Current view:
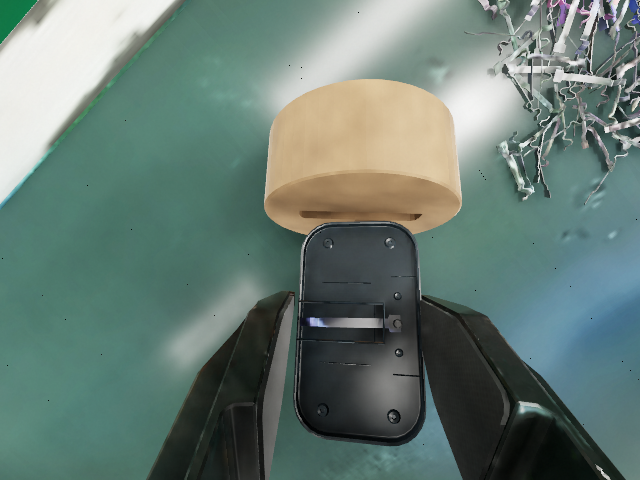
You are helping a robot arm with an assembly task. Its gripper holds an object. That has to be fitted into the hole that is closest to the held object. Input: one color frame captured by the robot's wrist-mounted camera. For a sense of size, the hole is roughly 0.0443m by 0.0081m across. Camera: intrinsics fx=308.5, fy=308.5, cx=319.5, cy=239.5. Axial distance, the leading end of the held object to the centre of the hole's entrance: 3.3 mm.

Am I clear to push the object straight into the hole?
Not yet. Roll the object 10 deg clockwise, as seen from its rear end. Move the object 2 mm away from the camera. Then slide it straight in.
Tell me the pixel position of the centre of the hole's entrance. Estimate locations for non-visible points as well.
x=359, y=216
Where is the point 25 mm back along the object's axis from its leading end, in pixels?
x=358, y=292
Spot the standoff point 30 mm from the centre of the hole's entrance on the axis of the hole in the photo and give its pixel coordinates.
x=359, y=298
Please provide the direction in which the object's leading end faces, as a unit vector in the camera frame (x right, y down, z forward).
[0.04, -0.96, 0.26]
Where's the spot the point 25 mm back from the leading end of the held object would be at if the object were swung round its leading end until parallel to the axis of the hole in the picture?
x=358, y=292
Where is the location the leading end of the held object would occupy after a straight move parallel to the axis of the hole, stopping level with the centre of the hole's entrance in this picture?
x=358, y=214
